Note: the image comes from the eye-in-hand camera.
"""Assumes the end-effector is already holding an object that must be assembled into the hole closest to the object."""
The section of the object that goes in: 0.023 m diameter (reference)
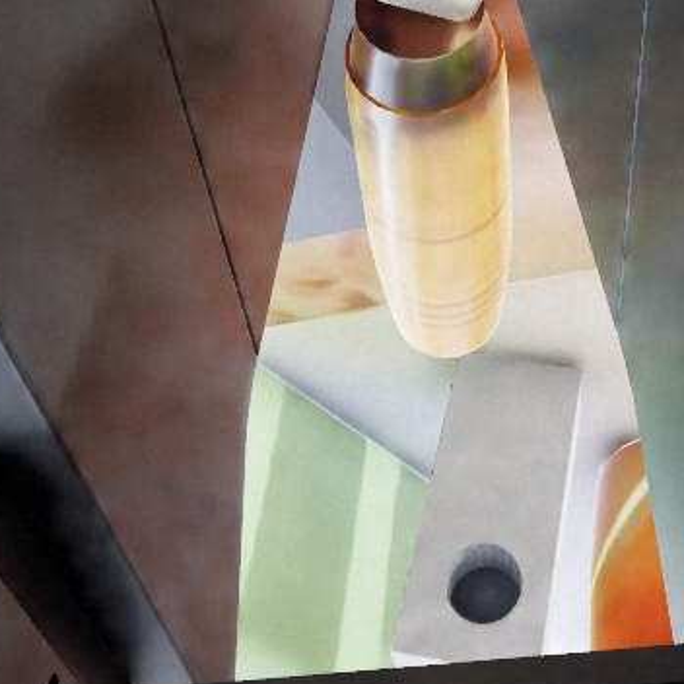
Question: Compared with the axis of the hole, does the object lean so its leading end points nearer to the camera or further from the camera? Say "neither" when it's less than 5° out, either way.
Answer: Further
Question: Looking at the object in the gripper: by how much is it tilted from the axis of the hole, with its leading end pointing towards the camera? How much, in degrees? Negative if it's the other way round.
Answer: -10
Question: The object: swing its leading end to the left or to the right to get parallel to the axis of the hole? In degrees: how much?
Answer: Right, 1°
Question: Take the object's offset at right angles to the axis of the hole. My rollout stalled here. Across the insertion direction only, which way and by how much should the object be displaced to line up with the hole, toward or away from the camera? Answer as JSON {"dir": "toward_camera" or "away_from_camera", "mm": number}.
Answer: {"dir": "away_from_camera", "mm": 3.9}
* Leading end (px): (447, 305)
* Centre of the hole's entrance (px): (483, 582)
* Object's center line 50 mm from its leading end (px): (436, 180)
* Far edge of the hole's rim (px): (478, 543)
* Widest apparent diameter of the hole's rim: 82 px
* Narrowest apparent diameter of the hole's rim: 77 px
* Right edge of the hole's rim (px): (521, 576)
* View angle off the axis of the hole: 18°
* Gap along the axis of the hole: 167.0 mm
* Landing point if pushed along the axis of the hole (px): (484, 595)
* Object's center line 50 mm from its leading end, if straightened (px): (426, 135)
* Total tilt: 10°
